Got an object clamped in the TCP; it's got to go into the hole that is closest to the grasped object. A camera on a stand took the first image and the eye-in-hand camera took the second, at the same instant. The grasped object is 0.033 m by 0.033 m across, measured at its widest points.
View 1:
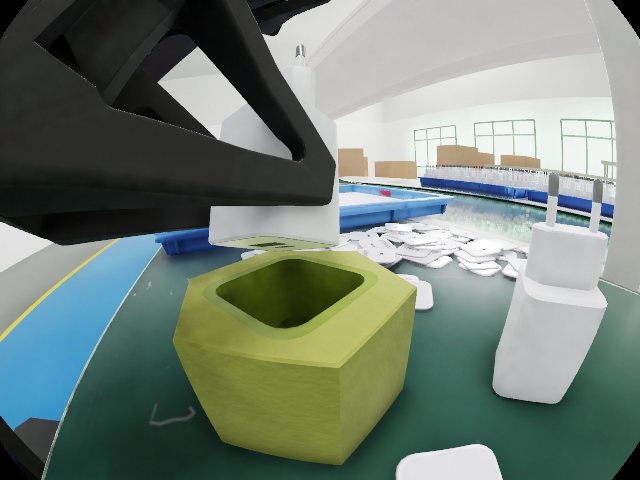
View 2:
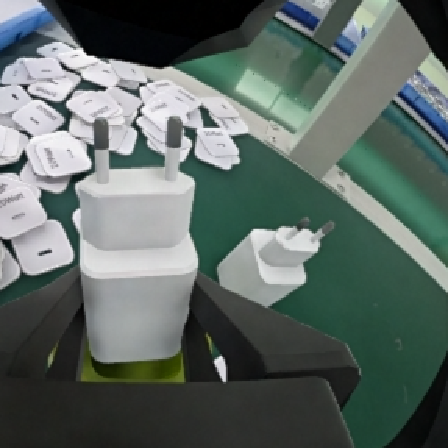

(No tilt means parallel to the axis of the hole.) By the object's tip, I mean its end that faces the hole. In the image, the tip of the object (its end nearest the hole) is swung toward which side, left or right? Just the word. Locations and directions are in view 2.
right
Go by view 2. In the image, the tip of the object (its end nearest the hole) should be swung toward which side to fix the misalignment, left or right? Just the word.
left
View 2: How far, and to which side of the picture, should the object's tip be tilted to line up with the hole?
12° to the left
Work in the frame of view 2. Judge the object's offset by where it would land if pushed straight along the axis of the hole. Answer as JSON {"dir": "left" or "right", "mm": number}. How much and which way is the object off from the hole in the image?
{"dir": "left", "mm": 5}
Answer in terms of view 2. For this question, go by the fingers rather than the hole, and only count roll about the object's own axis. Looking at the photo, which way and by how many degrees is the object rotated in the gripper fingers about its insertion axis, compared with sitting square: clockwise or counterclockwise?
counterclockwise, 6°
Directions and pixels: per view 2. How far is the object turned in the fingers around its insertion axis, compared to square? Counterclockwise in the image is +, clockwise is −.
6°
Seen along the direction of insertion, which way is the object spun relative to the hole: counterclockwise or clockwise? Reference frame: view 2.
It's spun counterclockwise.
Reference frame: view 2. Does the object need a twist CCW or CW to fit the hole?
It needs a 2° twist CW.
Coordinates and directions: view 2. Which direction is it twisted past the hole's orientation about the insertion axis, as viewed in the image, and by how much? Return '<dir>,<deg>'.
counterclockwise,2
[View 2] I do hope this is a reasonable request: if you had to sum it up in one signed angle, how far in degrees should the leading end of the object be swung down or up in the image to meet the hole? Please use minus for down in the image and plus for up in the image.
+20°
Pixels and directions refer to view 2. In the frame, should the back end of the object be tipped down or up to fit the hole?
down
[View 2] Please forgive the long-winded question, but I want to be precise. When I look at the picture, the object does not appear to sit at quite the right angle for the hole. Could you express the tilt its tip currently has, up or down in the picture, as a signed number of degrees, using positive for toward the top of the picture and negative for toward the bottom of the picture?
-20°
